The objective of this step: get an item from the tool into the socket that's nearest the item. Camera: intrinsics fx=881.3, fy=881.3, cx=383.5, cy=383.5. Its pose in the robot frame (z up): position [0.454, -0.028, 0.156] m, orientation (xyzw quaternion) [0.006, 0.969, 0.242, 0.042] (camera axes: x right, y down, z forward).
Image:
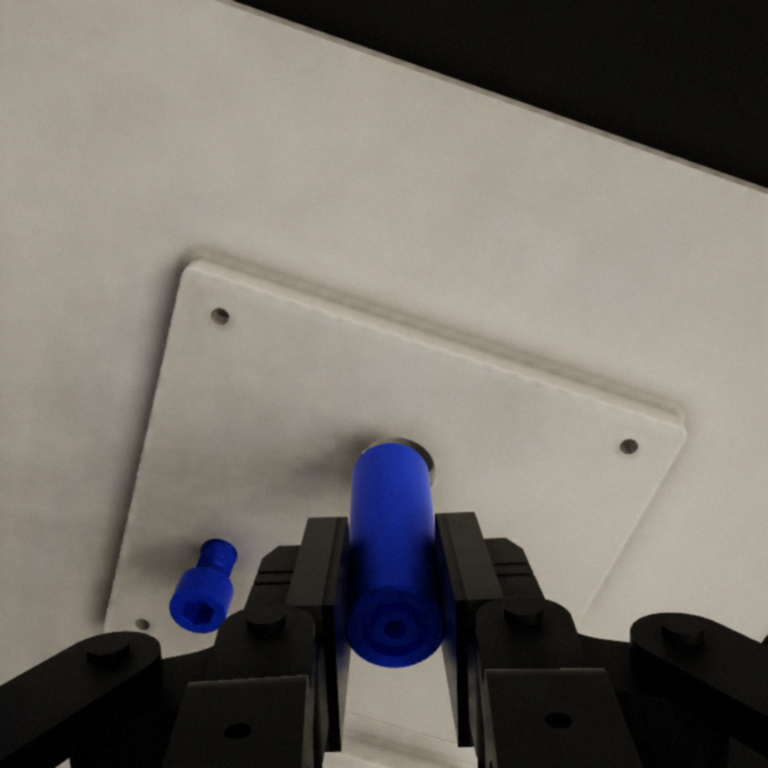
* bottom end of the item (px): [390, 476]
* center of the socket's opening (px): [395, 471]
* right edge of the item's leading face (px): [428, 479]
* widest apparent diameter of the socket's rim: 78 px
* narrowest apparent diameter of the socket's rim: 64 px
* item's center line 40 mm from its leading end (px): [394, 593]
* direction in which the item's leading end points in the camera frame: [-0.01, -0.39, 0.92]
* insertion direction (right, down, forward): [0.08, -0.47, 0.88]
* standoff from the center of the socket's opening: 0.0101 m
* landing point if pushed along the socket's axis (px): [393, 450]
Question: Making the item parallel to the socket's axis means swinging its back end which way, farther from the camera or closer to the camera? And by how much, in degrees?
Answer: farther, 5 deg
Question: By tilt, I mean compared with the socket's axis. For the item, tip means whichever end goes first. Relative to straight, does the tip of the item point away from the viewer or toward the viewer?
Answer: away
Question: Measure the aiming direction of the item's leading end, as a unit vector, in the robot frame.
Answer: [0.09, 0.08, -0.99]
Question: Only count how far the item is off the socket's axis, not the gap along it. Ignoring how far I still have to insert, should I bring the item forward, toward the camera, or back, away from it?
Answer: I should bring it back.
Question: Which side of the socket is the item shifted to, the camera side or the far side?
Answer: The camera side, 5.3 mm.
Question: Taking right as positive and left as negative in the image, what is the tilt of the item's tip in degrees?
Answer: -4°
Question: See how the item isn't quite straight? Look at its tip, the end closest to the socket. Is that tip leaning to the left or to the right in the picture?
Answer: Left
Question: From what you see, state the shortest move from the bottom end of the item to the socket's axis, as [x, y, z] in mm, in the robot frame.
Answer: [-0.3, 5.4, 0.0]
